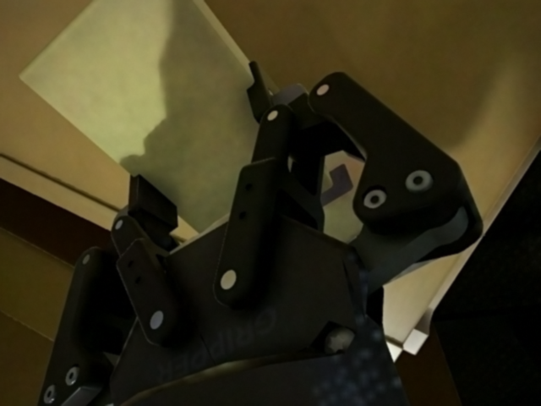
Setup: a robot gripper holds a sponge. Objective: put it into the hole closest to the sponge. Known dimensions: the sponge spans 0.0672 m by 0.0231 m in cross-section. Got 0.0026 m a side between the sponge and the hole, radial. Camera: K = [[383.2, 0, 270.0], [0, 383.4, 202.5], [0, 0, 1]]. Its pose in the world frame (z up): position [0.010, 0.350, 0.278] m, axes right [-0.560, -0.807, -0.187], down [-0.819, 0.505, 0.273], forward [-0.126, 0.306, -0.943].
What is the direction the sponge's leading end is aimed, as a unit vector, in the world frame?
[-0.91, 0.00, -0.42]
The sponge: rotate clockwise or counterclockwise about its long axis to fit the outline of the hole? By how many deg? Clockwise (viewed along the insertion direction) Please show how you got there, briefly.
Across its leading end, its midline runs from [223, 240] to [330, 173]
Matched to the hole, that would run from [223, 240] to [330, 174]
So it's rolled about 0°
So: 0°
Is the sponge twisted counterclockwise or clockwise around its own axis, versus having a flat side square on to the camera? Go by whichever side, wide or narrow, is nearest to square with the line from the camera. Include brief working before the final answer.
Across its leading end, its midline runs from [223, 240] to [330, 173]
Square to the camera, that would run from [225, 254] to [322, 164]
So it's rolled about 21° clockwise
So: Clockwise
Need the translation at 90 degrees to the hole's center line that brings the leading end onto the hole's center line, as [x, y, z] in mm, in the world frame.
[0.0, -4.5, 0.0]
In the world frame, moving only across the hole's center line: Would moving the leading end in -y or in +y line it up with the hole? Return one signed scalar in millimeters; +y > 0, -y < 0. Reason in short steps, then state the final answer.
Move right ≈ 4.2 mm, along [0.10, -0.95, -0.31]
Move away from the camera ≈ -1.5 mm, along [0.28, 0.33, -0.90]
y: 4.2 × -0.95 + -1.5 × 0.33 = -4.5 mm
So: -4.5
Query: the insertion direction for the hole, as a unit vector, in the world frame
[-0.96, 0.00, -0.29]
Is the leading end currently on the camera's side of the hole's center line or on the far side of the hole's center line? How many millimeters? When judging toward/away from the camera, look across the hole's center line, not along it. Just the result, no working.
Far side, 1.5 mm
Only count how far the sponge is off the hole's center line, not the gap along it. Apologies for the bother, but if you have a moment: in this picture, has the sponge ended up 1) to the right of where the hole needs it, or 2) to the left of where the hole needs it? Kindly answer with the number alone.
2
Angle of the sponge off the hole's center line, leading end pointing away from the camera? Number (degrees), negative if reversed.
7
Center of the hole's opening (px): [287, 212]
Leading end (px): [273, 209]
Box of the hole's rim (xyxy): [229, 162, 354, 262]
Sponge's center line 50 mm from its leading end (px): [208, 138]
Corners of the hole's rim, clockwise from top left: [234, 231], [344, 162], [354, 188], [229, 262]
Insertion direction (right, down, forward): [0.59, 0.70, 0.40]
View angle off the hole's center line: 64°
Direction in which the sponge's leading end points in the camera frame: [0.59, 0.63, 0.51]
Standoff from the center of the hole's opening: 5.5 mm
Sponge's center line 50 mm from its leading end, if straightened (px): [209, 132]
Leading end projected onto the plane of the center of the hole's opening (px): [280, 216]
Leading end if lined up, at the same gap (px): [281, 204]
